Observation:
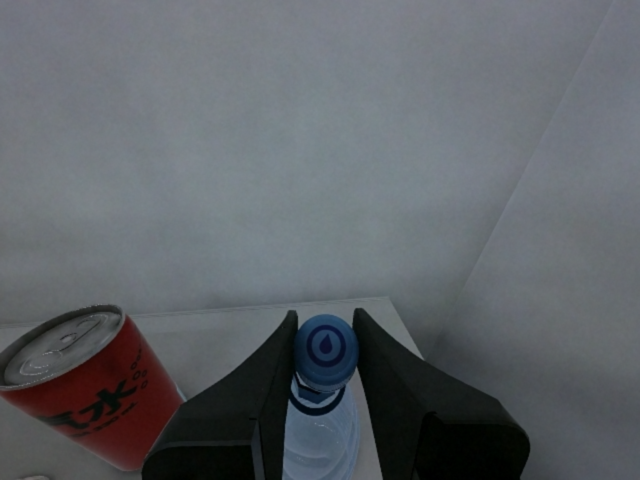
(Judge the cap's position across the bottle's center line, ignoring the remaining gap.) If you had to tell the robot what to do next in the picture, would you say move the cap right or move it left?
I'd say move it left.

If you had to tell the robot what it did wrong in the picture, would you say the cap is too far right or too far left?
I'd say it's too far right.

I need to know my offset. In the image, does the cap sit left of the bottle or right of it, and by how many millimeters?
Right of it, 4.4 mm

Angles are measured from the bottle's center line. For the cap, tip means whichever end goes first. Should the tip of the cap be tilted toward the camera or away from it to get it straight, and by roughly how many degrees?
Toward the camera, 13°

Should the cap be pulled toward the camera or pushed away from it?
pulled
